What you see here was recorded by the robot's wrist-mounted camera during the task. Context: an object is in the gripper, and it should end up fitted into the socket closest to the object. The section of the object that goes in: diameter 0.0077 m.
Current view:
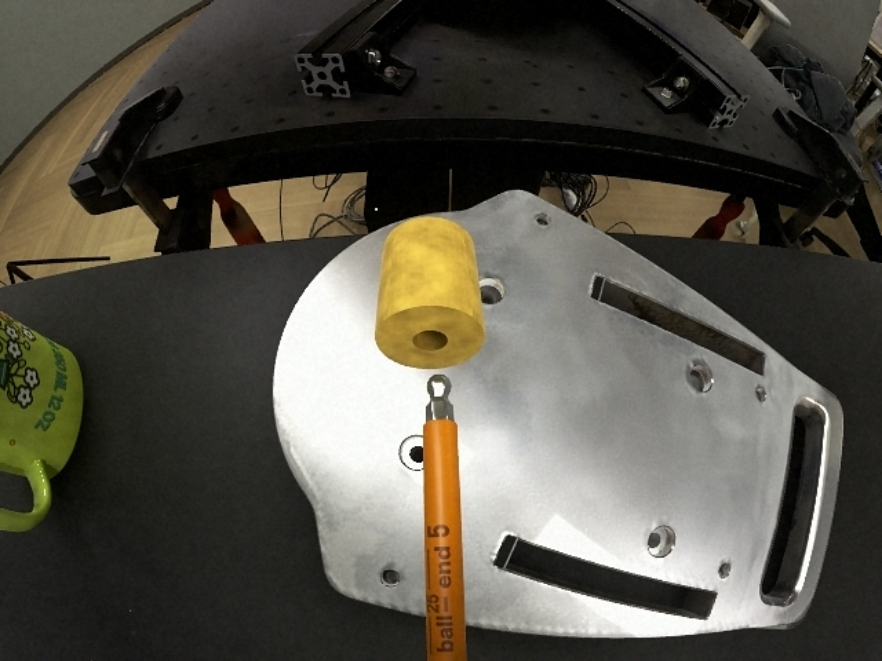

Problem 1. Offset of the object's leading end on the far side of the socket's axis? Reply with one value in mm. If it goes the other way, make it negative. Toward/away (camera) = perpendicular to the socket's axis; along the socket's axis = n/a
0.4
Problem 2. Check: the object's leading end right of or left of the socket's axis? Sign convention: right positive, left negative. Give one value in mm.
1.9
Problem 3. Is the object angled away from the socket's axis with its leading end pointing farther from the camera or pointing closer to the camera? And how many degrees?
4.5° closer
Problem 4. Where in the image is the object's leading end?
(438, 377)
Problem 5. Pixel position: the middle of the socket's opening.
(430, 340)
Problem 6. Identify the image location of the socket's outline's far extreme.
(430, 350)
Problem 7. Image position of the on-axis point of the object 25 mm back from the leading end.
(441, 482)
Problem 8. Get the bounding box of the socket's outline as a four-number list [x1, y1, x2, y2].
[412, 330, 447, 350]
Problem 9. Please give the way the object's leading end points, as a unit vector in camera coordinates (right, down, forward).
[-0.03, -0.85, 0.53]
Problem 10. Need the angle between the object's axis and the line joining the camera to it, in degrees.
64.5
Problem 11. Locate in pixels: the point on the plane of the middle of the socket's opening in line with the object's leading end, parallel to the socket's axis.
(437, 341)
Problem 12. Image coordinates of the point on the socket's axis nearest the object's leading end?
(430, 376)
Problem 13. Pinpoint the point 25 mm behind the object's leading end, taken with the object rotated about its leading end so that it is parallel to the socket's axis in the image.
(442, 480)
